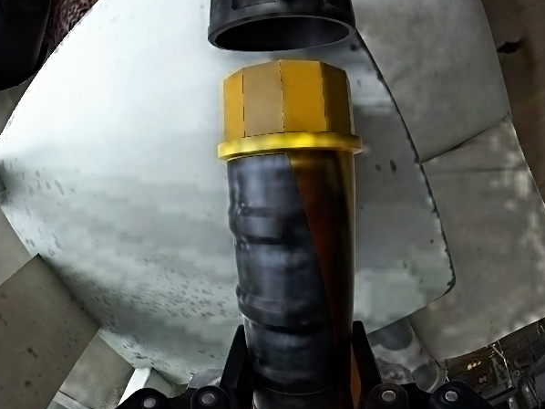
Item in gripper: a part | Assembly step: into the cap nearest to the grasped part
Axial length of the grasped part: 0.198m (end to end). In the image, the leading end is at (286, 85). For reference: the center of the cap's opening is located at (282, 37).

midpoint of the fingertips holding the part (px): (300, 337)
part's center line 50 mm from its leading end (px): (294, 223)
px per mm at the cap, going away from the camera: 0.7
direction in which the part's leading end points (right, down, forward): [-0.06, -1.00, -0.03]
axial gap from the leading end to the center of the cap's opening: 17.7 mm
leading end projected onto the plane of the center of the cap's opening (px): (282, 38)
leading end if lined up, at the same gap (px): (285, 84)
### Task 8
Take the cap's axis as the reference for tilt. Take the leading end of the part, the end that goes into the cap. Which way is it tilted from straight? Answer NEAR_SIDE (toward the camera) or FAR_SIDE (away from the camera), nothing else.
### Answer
FAR_SIDE
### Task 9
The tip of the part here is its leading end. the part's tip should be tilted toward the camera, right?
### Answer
yes
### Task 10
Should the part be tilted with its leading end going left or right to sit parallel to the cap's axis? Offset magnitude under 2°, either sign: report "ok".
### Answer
ok
